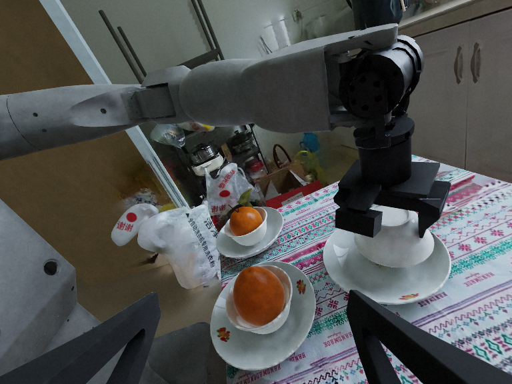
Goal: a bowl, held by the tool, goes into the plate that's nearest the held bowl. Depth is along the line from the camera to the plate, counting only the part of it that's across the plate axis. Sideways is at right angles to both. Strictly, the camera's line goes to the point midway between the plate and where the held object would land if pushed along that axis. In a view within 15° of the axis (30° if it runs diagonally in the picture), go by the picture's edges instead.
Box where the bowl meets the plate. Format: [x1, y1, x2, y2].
[232, 104, 512, 384]
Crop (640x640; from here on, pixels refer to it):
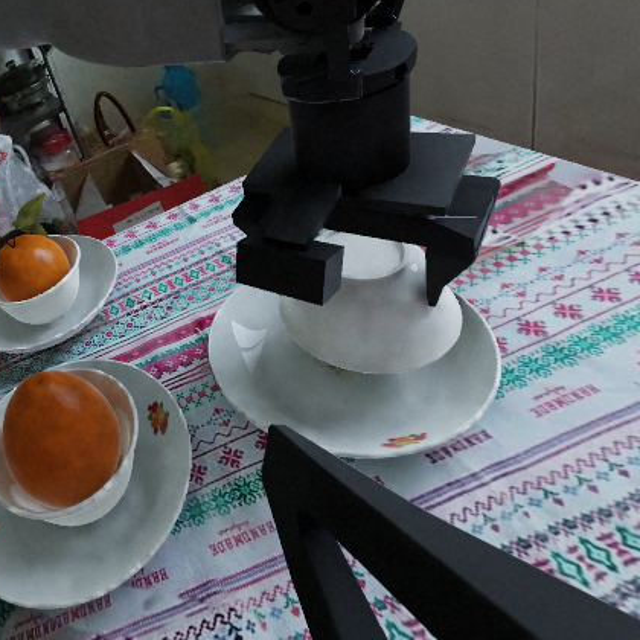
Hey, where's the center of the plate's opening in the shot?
(334, 337)
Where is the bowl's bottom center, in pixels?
(363, 308)
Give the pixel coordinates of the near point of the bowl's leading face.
(375, 374)
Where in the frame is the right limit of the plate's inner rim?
(490, 336)
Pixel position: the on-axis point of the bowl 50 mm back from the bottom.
(360, 257)
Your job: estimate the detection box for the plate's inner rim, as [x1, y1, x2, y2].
[210, 258, 495, 452]
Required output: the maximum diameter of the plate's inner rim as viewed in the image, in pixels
286 px
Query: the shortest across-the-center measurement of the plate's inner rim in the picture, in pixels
192 px
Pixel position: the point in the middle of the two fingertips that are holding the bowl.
(359, 284)
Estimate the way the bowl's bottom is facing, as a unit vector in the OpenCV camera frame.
[0.35, 0.79, 0.51]
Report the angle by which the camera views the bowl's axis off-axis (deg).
42 degrees
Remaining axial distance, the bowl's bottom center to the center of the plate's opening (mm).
6.0 mm
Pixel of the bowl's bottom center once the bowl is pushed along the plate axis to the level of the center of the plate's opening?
(364, 314)
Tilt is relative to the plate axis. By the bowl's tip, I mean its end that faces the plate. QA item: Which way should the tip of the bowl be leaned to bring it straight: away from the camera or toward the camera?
The tip should be leaned 4° toward the camera.
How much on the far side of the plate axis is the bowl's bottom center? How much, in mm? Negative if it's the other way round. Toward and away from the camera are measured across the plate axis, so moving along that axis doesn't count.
21.8
